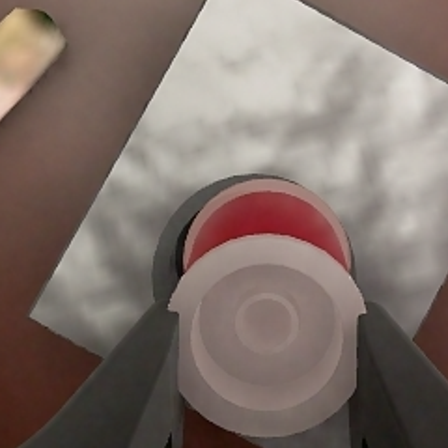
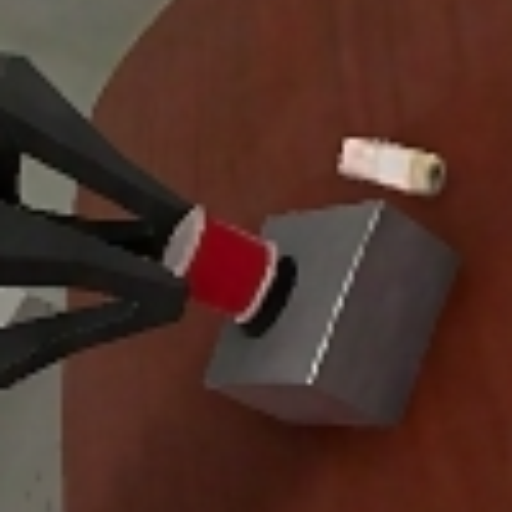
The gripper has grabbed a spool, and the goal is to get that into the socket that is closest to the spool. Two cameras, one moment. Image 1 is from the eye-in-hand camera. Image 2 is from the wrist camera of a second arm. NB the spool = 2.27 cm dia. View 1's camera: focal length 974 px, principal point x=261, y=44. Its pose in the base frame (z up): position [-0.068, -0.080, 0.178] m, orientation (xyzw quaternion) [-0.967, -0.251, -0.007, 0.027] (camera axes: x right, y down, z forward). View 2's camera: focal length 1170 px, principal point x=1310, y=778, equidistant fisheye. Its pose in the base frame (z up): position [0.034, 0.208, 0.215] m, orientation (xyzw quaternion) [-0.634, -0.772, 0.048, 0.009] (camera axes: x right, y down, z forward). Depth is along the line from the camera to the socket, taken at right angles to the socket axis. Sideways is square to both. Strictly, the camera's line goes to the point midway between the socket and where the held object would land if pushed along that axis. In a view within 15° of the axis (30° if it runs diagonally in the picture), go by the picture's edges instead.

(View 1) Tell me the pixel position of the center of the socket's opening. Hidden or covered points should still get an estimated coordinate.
x=254, y=276

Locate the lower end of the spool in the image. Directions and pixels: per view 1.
x=266, y=258

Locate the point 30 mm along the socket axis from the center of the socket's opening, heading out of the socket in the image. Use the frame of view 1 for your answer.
x=259, y=325

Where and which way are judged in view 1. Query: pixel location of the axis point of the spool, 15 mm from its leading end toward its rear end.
x=266, y=297

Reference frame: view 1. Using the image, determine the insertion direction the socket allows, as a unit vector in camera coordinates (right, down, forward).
[-0.03, 0.05, 1.00]

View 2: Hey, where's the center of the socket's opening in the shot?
x=268, y=296

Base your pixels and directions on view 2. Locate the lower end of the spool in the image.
x=256, y=283

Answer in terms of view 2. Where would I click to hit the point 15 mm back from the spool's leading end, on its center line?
x=214, y=264

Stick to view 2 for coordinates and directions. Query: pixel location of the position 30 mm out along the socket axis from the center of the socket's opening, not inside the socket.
x=192, y=254

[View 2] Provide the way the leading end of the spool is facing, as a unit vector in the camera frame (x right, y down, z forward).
[0.20, 0.07, 0.98]

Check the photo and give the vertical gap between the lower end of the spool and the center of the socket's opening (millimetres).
8 mm

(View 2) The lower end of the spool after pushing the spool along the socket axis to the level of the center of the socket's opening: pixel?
x=276, y=294

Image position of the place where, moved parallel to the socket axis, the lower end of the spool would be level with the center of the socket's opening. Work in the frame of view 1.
x=265, y=249

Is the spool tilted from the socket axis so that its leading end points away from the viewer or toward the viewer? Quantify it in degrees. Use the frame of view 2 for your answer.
toward, 7°

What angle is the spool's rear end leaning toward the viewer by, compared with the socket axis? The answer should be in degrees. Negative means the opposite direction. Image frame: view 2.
-7

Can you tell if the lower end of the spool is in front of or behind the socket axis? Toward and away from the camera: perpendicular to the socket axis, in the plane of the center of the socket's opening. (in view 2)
in front

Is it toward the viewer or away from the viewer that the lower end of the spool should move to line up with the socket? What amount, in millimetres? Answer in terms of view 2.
away, 4 mm

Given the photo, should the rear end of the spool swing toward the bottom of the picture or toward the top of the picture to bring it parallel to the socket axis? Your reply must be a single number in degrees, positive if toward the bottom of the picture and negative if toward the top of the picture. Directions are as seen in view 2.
-5

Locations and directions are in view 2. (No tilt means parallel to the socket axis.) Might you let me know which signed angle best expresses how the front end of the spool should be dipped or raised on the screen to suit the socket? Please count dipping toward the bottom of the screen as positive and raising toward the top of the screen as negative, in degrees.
+5°

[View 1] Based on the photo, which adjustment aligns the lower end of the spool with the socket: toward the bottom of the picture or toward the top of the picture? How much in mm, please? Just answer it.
down, 4 mm

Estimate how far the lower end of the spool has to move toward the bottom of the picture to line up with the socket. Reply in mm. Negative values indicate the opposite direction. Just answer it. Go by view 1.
+4

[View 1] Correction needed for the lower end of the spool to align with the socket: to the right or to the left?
left
